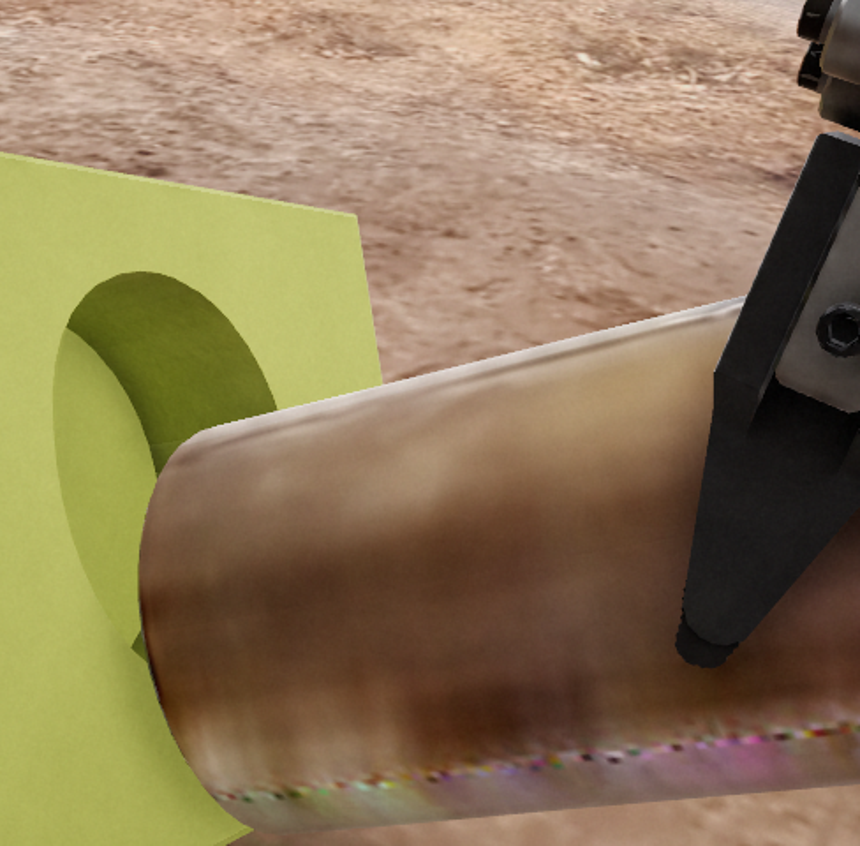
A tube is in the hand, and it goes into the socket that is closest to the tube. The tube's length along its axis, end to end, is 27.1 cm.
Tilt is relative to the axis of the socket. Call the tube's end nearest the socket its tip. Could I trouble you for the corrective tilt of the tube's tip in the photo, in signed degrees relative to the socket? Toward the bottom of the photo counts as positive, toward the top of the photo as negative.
-2.9°
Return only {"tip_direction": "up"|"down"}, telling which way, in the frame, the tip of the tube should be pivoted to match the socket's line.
{"tip_direction": "up"}
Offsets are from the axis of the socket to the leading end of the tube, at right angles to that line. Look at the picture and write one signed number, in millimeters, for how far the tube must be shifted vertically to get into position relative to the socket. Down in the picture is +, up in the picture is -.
-25.5 mm
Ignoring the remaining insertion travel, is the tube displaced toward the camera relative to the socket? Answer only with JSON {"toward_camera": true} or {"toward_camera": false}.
{"toward_camera": false}
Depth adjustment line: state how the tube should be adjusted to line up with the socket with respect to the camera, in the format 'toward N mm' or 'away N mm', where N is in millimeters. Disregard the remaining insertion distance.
toward 7.1 mm
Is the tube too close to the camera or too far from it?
Too far
